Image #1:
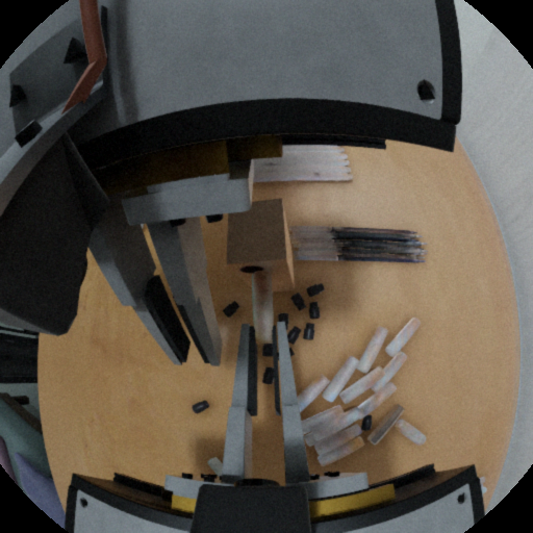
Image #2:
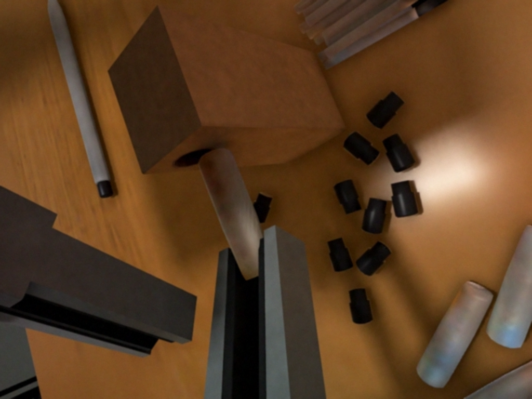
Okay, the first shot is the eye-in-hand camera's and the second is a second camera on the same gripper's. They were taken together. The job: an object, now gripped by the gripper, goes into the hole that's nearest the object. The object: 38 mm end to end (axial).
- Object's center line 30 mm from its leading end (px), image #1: [263, 328]
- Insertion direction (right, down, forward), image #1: [-0.04, -0.95, 0.31]
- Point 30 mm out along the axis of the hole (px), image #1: [253, 326]
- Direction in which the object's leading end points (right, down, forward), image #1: [-0.04, -0.96, 0.29]
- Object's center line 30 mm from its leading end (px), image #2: [250, 248]
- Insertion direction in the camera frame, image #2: [-0.36, -0.92, 0.15]
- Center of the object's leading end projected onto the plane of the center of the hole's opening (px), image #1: [261, 270]
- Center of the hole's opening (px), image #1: [251, 269]
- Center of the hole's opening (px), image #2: [194, 158]
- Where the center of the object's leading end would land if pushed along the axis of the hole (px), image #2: [212, 151]
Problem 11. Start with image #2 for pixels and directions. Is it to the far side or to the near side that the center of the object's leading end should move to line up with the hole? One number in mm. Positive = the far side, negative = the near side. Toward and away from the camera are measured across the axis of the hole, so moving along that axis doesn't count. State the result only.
0.8
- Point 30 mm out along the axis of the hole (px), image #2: [228, 252]
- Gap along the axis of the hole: 1.0 mm
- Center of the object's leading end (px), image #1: [261, 272]
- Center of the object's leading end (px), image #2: [213, 154]
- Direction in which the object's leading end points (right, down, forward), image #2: [-0.37, -0.92, 0.14]
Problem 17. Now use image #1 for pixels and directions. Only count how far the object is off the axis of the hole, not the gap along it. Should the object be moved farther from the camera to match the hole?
No
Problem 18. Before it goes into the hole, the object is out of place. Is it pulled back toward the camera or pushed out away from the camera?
Pushed out
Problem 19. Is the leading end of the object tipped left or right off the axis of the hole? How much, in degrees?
0°
